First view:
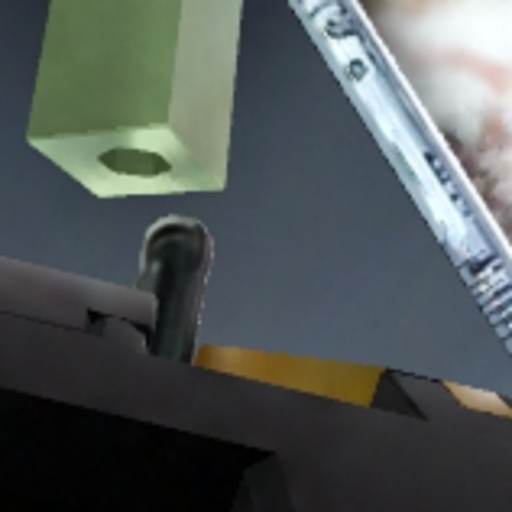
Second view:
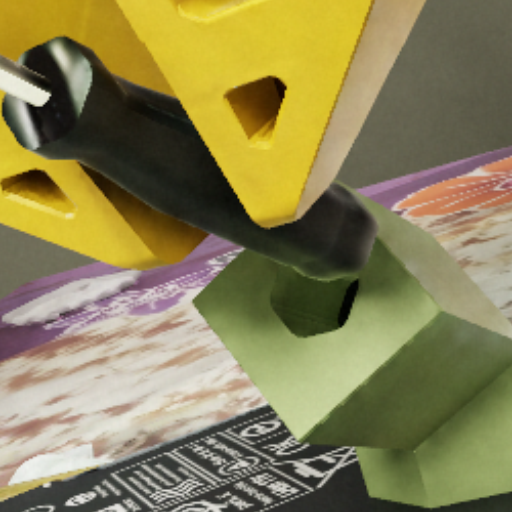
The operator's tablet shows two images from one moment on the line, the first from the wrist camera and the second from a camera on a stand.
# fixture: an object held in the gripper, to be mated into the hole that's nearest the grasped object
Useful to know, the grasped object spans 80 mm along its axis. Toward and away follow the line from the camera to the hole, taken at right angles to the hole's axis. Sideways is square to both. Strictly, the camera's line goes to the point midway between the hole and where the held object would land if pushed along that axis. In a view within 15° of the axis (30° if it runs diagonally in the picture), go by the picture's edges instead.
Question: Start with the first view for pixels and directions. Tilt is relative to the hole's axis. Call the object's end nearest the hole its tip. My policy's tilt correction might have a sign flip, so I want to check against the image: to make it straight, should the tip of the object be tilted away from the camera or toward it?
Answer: The tip should be tilted toward the camera.

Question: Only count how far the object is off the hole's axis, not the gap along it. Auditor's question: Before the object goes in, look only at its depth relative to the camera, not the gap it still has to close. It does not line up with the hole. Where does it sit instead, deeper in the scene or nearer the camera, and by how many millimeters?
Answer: Nearer the camera, 1.9 mm

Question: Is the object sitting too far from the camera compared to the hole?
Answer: No

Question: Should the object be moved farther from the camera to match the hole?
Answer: Yes

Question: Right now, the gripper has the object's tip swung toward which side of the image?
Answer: Right

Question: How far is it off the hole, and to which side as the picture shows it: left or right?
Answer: 8.3 mm to the right

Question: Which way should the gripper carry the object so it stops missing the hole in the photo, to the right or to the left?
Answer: It should carry it to the left.
